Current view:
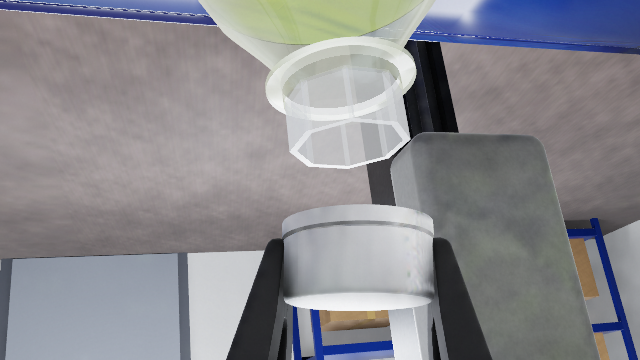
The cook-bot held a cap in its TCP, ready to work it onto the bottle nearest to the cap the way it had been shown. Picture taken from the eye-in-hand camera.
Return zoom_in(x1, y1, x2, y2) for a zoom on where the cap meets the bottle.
zoom_in(260, 40, 540, 320)
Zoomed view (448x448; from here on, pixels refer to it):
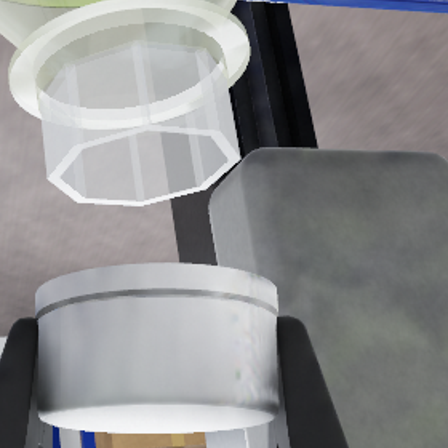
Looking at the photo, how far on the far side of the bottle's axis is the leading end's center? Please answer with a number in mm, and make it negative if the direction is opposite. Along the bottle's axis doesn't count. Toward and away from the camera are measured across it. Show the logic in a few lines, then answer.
Leading end at [155, 296], bottle at [143, 168]
Gap along the axis ≈ 14.7 mm
Pushed straight on, it lands at [141, 192]
Its miss has a component of 22.8 px away from the camera
Scale that way ≈ 3.03 px/mm
Offset = 22.8 / 3.03 = 7.5 mm
Answer: 7.5
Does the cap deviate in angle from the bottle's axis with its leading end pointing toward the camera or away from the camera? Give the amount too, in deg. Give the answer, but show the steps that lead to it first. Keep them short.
If it were straight, the cap would be seen about 73° from end-on
It's seen about 76° from end-on
Its back end leans 76 - 73 = 3° away from the camera, so its leading end points toward the camera
Answer: 3° toward
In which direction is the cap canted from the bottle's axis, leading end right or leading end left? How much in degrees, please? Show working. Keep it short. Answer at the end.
Leading end at [155, 296]
10 mm back along its center line: [157, 373]
If it were straight, that would be at [165, 371]
The difference has a component of 8.8 px left
At about 7.97 px/mm, that's 8.8 / 7.97 = 1.1 mm
Its back end leans asin(1.1 / 10) = 6° that way, so its leading end points right
Answer: 6° right
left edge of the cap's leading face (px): [37, 299]
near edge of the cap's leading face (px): [149, 263]
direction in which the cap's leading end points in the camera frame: [0.00, -0.95, 0.31]
